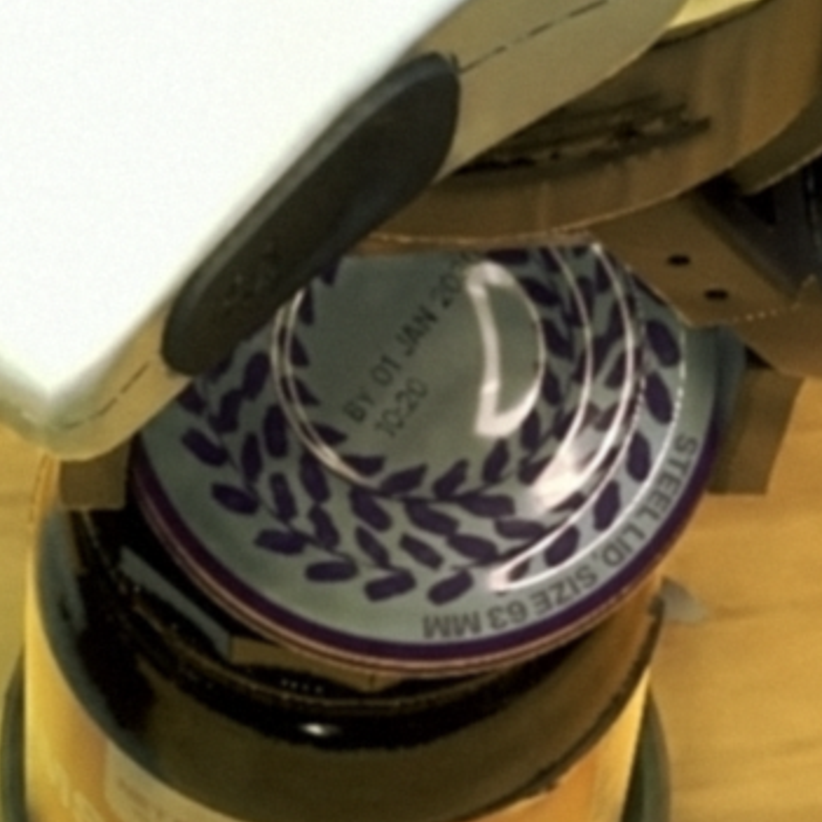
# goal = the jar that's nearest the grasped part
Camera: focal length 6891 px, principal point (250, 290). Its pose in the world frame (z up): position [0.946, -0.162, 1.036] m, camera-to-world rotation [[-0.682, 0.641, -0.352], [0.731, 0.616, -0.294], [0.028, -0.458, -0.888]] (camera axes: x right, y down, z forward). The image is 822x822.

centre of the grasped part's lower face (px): (418, 366)
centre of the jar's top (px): (359, 412)
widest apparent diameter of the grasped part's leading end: 624 px
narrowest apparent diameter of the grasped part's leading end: 609 px
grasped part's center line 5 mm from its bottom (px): (421, 358)
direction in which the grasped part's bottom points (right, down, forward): [-0.03, 0.19, 0.98]
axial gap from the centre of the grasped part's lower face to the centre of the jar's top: 15 mm
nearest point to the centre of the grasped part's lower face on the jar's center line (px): (365, 352)
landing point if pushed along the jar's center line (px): (411, 427)
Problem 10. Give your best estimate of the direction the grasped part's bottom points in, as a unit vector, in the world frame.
[-0.21, -0.19, -0.96]
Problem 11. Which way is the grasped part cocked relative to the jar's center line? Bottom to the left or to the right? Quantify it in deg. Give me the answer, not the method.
2 deg left
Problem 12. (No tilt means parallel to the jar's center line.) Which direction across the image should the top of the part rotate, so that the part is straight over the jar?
Left
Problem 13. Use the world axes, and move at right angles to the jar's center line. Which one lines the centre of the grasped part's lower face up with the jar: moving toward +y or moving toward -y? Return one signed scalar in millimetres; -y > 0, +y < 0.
+5
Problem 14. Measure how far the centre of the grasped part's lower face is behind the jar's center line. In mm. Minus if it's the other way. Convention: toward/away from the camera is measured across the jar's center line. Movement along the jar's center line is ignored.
-1
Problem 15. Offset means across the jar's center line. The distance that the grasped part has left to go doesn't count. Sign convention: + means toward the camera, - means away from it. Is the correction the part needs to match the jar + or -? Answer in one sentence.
The correction is -.
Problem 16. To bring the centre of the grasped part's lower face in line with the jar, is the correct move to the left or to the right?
left
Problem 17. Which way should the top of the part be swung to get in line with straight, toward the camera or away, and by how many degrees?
Away from the camera, 16°
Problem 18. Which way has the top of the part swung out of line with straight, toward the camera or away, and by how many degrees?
Toward the camera, 16°
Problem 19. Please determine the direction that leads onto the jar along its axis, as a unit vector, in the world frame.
[0.00, 0.00, -1.00]
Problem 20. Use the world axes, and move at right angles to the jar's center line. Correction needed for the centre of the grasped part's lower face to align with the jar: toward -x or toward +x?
+x
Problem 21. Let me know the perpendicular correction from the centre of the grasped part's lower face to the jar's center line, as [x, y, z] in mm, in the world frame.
[2.7, -5.3, 0.0]
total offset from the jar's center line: 6 mm
